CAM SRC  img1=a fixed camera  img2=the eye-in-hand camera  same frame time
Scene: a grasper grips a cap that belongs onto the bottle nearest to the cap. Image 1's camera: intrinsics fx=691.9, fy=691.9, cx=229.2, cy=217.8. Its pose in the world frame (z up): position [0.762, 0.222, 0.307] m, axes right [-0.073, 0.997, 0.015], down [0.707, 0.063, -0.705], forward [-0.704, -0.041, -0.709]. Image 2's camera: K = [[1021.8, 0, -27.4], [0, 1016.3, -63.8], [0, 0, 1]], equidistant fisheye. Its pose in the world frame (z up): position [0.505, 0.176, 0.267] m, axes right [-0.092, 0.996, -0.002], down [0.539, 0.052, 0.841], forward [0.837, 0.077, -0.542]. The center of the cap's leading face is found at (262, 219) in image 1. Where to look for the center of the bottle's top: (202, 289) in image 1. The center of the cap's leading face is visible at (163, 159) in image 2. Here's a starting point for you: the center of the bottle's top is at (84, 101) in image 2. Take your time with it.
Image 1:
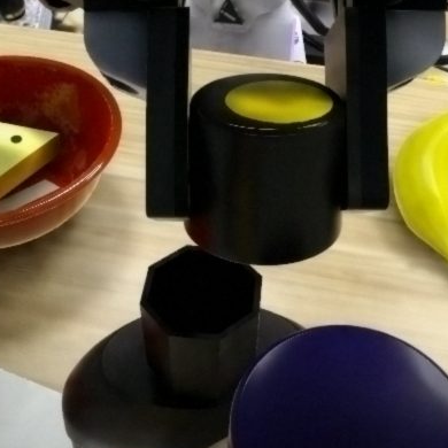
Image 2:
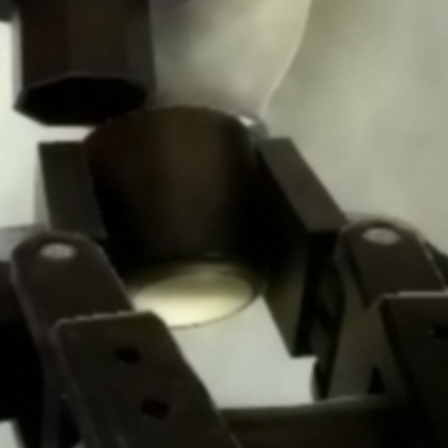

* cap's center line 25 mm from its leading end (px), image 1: (266, 104)
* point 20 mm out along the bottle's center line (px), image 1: (200, 222)
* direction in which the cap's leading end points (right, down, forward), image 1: [-0.01, 0.85, 0.53]
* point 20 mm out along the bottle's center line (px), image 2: (89, 206)
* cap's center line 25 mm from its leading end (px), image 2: (179, 290)
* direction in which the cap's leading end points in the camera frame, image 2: [0.00, -0.70, 0.72]
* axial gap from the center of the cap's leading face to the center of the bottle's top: 14 mm
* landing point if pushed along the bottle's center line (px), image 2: (157, 85)
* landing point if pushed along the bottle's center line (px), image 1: (259, 264)
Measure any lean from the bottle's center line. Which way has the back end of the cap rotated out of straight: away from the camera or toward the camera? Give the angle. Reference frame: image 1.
Away from the camera, 12.9°
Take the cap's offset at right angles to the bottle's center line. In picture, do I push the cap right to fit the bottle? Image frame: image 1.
No
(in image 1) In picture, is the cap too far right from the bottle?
Yes
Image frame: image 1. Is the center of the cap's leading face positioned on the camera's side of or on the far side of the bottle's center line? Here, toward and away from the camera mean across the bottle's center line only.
far side
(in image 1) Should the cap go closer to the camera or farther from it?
Closer
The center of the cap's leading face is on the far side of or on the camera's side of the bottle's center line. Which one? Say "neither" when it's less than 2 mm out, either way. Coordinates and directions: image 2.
camera's side
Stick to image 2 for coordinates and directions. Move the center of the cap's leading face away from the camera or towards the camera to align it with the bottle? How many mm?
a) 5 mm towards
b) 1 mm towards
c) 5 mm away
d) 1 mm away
c
